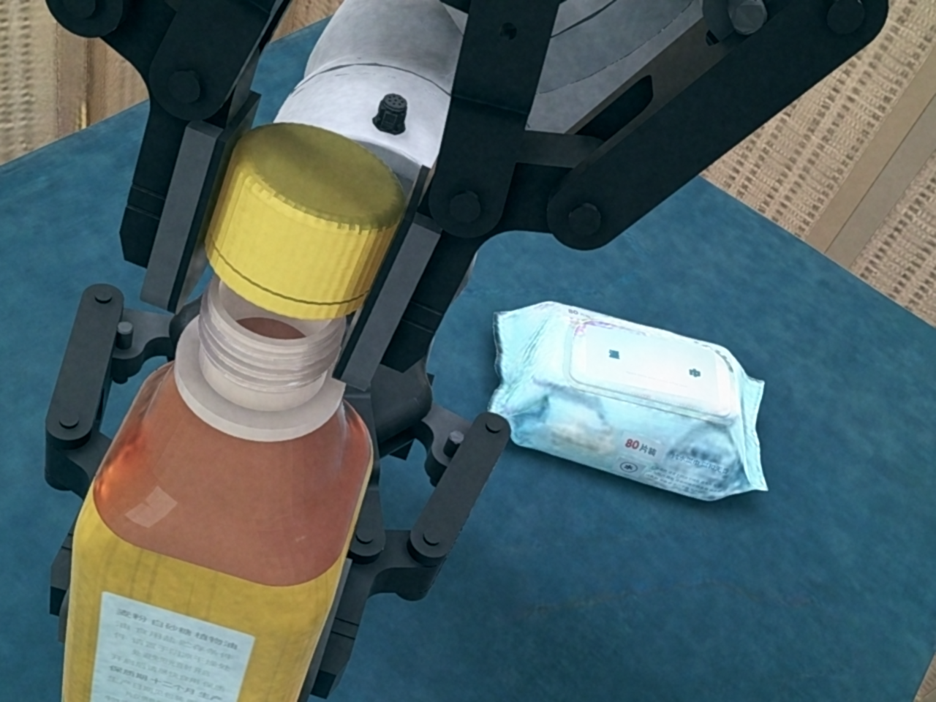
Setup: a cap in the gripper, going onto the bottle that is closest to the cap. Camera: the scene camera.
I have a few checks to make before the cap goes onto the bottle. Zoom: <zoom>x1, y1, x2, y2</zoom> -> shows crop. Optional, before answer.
<zoom>120, 70, 440, 390</zoom>
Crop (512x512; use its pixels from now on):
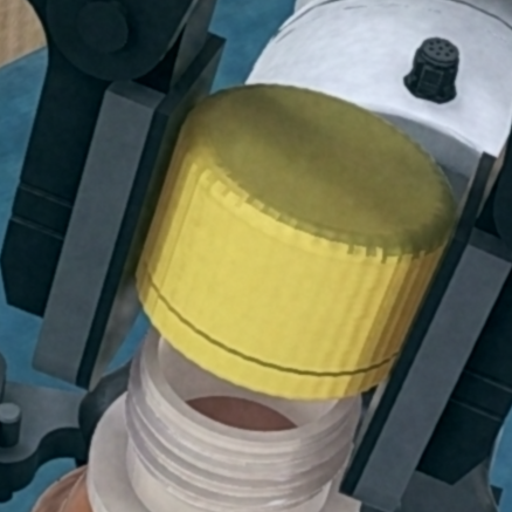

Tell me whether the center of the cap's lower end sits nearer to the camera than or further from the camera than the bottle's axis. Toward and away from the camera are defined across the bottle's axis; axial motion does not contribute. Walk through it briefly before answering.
Bottom at (269, 312), bottle at (253, 361)
Gap along the axis ≈ 6.4 mm
Pushed straight on, it lands at (260, 351)
Its miss has a component of 10.9 px further from the camera
Scale that way ≈ 6.13 px/mm
Offset = 10.9 / 6.13 = 1.8 mm
Answer: further

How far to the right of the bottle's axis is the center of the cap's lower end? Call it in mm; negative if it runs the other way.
0.6

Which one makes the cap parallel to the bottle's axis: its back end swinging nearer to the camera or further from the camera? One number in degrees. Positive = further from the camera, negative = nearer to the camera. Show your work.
If it were straight, the cap would be seen about 46° from end-on
It's seen about 55° from end-on
Its back end leans 55 - 46 = 9° further from the camera, so its bottom points nearer to the camera
Answer: -9

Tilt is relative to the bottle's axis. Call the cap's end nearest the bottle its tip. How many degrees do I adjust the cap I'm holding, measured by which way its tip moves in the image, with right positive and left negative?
6°

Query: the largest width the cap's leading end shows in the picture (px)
277 px

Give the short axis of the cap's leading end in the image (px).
157 px

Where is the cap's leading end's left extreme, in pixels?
(135, 268)

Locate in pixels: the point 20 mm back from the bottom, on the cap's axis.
(323, 168)

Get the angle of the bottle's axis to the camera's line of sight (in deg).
45°

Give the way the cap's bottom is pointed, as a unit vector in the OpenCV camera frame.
[-0.38, 0.72, 0.58]

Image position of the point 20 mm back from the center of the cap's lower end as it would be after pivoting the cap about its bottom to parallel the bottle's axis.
(300, 177)
